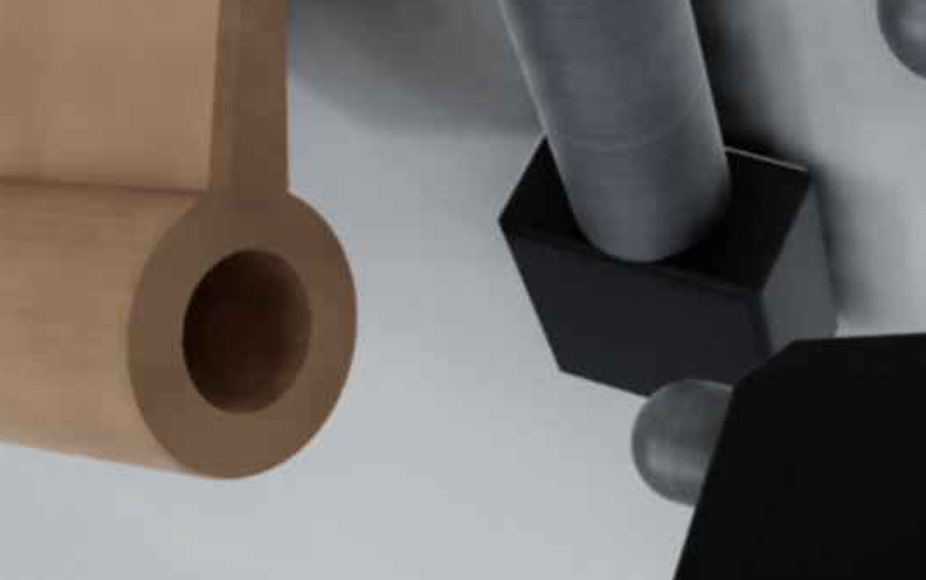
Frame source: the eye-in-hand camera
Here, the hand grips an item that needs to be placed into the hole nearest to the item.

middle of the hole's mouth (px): (249, 331)
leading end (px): (646, 430)
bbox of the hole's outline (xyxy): [182, 249, 311, 413]
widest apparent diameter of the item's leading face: 101 px
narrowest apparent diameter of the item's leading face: 63 px
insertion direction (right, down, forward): [-0.85, -0.04, 0.53]
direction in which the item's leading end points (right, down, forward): [-0.82, -0.12, 0.57]
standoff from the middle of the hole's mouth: 33.9 mm
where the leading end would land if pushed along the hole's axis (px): (238, 376)

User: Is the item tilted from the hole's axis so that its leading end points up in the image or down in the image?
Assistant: up
